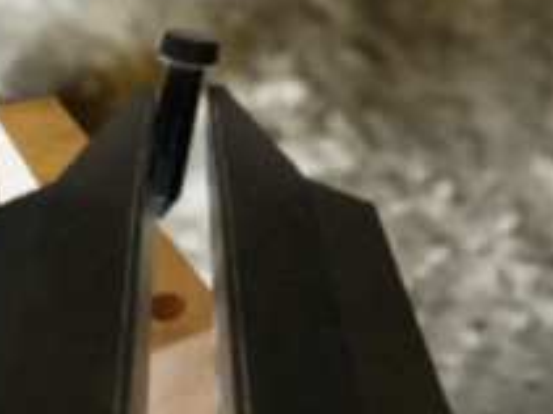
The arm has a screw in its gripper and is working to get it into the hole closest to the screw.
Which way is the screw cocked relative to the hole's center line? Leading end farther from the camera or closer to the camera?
closer
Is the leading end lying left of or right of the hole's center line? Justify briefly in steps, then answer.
Leading end at (157, 217), hole at (165, 307)
Gap along the axis ≈ 16.8 mm
Pushed straight in, it lands at (160, 333)
Its miss has a component of 5.9 px left
Scale that way ≈ 7.97 px/mm
Offset = 5.9 / 7.97 = 0.7 mm
Answer: left
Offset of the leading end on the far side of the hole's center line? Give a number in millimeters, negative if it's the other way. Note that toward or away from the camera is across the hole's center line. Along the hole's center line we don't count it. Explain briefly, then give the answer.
Leading end at (157, 217), hole at (165, 307)
Gap along the axis ≈ 16.8 mm
Pushed straight in, it lands at (160, 333)
Its miss has a component of 25.8 px closer to the camera
Scale that way ≈ 5.52 px/mm
Offset = 25.8 / 5.52 = 4.7 mm
Answer: -4.7
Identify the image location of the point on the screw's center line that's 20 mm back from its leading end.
(188, 52)
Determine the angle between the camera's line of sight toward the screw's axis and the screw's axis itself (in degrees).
68 degrees
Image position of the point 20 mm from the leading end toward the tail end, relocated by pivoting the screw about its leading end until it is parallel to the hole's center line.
(153, 61)
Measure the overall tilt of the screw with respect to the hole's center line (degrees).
17 degrees
